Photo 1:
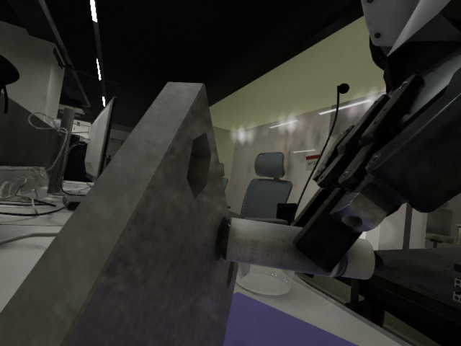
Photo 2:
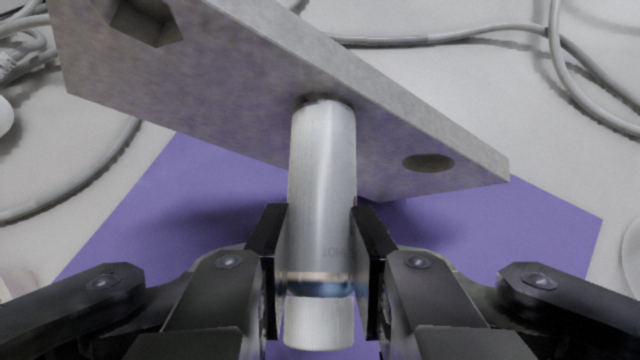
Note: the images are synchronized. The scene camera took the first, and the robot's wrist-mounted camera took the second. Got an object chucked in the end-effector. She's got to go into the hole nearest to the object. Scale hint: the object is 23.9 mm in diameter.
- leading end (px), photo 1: [224, 237]
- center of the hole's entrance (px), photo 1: [221, 238]
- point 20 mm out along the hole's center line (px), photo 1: [255, 244]
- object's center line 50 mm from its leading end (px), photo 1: [313, 251]
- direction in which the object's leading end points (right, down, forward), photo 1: [-0.99, -0.12, 0.09]
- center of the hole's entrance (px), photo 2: [323, 111]
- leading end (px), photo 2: [323, 114]
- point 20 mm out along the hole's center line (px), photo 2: [316, 159]
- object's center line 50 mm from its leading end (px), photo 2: [320, 249]
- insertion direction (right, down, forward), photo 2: [0.14, -0.94, 0.31]
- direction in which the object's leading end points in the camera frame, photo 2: [0.03, -0.95, 0.31]
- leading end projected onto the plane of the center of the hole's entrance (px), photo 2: [324, 110]
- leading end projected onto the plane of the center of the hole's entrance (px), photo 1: [221, 237]
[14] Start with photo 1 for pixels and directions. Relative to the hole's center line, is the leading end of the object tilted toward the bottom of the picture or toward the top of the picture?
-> down
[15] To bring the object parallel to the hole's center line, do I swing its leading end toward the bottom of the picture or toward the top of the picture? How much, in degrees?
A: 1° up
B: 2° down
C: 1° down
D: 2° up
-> D
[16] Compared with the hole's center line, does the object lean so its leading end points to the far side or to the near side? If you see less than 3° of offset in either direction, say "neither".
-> near side
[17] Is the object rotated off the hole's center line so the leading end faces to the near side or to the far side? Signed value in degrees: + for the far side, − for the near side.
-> -6
